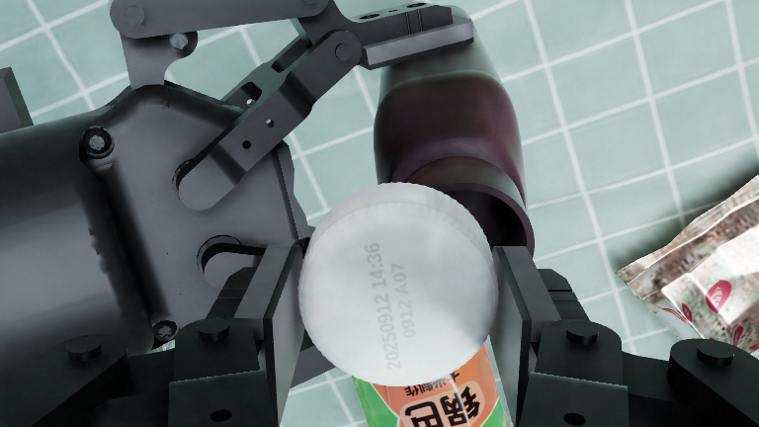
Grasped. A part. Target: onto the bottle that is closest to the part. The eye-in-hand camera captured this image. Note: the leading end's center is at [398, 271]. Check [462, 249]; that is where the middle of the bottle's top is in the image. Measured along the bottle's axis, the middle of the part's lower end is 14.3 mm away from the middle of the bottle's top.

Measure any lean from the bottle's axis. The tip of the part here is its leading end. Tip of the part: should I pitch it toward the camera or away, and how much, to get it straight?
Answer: Toward, 5.6°
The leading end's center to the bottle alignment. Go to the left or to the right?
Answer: right
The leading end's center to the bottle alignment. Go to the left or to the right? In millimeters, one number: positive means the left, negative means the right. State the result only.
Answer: -15.1
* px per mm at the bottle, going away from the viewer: 3.7
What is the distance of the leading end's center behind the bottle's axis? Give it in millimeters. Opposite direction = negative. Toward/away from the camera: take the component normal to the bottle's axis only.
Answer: -3.7
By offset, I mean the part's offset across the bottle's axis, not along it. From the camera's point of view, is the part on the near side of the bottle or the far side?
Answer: The near side.
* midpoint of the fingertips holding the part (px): [396, 297]
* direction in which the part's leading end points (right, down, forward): [0.03, -0.33, 0.94]
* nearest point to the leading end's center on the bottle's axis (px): [467, 279]
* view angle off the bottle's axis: 28.4°
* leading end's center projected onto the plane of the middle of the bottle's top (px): [398, 241]
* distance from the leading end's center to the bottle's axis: 15.5 mm
